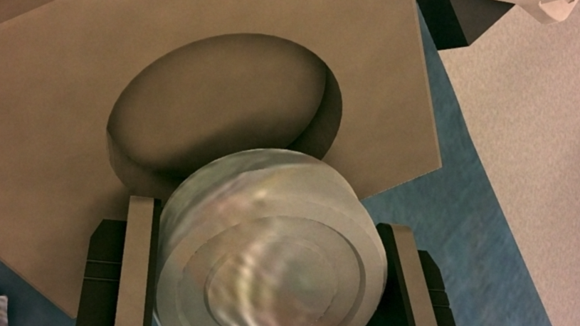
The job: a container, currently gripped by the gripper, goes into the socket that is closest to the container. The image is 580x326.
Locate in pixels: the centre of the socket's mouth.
(228, 133)

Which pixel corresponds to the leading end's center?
(260, 234)

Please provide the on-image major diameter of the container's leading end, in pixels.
203 px

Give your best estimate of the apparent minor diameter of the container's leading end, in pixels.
162 px

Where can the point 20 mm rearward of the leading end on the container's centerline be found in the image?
(271, 288)

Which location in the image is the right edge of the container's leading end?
(358, 207)

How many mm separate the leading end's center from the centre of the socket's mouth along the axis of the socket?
15.1 mm

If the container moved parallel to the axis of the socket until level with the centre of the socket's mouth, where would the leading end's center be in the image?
(246, 189)

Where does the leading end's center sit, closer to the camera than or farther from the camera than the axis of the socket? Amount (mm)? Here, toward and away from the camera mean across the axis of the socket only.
Farther, 21.8 mm

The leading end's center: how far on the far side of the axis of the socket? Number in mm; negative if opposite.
21.8

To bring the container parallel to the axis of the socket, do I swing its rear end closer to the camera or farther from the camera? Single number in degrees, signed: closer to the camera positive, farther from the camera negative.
-17

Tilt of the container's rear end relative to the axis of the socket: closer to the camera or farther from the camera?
Closer

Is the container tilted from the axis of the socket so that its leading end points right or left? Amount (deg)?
Right, 4°

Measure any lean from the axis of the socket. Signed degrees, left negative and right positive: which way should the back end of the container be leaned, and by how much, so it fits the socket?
+4°
